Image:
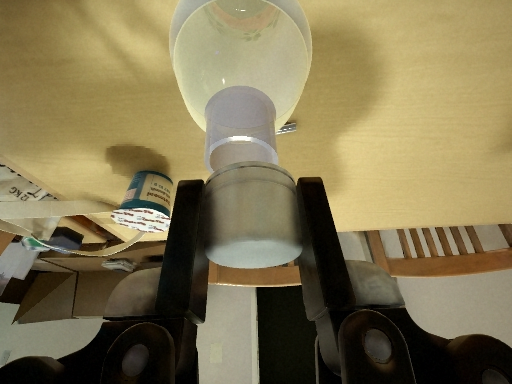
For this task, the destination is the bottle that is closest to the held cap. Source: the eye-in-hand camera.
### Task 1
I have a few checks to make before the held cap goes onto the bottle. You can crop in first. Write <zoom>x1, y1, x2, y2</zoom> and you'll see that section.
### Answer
<zoom>150, 70, 350, 270</zoom>
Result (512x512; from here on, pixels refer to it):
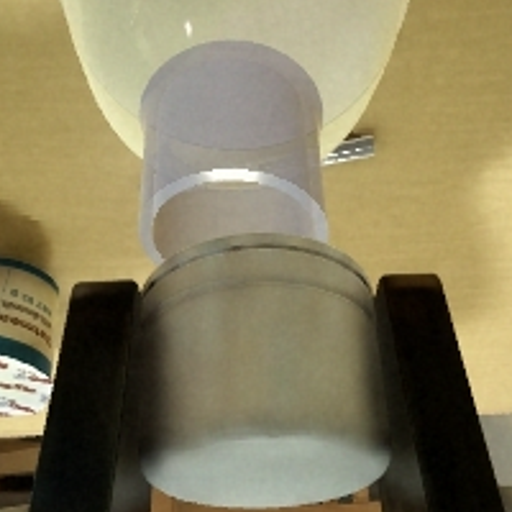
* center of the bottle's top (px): (235, 240)
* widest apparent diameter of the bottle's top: 192 px
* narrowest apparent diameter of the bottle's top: 123 px
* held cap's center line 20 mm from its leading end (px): (261, 445)
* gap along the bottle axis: 5 mm
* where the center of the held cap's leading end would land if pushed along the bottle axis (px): (255, 272)
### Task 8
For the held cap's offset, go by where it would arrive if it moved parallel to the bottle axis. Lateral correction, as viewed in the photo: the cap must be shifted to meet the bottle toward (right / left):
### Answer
Left
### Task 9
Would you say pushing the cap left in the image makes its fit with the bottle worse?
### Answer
No
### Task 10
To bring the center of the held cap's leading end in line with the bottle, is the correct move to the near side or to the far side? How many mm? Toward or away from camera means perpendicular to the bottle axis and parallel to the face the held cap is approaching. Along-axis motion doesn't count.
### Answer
near side, 7 mm
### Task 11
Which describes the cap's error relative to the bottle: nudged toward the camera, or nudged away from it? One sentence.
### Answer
It's nudged away from the camera.
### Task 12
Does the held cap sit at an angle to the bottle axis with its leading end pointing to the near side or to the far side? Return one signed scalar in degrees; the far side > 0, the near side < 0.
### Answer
0
